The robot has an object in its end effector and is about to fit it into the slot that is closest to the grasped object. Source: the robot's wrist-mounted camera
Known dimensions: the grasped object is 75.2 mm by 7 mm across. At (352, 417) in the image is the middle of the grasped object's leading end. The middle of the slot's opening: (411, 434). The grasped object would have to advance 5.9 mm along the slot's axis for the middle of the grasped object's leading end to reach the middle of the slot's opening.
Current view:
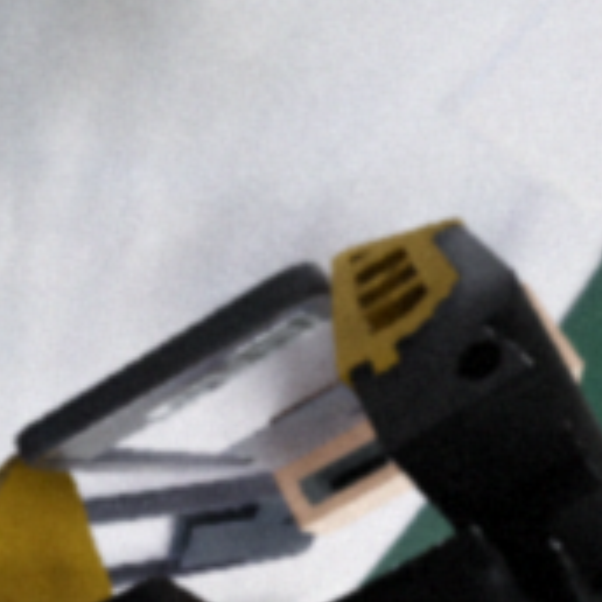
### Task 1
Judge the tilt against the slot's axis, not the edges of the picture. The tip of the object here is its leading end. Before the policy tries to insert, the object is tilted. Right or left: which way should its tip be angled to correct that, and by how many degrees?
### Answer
Left, 3 degrees
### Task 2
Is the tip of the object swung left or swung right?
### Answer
It's swung right.
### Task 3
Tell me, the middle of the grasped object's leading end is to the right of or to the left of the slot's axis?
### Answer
Left
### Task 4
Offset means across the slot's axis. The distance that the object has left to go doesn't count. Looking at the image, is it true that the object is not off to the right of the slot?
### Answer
Yes
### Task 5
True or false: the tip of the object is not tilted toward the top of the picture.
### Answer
False
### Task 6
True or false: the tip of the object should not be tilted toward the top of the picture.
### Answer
True
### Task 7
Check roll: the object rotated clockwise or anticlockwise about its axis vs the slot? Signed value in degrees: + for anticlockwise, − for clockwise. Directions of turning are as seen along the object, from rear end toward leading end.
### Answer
-1
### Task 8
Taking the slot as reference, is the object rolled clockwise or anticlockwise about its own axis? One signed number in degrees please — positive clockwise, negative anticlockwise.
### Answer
1
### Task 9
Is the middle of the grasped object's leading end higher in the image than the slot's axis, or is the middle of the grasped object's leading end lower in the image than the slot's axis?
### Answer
Higher
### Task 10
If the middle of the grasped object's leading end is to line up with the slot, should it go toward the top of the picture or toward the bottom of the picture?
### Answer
Down
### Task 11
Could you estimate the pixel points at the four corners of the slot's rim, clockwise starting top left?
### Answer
(313, 474), (495, 368), (509, 390), (326, 497)
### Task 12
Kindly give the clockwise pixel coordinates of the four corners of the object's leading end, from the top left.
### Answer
(270, 454), (428, 361), (438, 377), (278, 470)
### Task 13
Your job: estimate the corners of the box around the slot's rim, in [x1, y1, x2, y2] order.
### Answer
[313, 368, 509, 497]
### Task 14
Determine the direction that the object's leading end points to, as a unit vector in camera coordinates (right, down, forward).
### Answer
[0.25, 0.33, 0.91]
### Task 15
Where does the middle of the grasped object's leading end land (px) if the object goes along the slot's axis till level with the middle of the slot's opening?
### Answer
(355, 420)
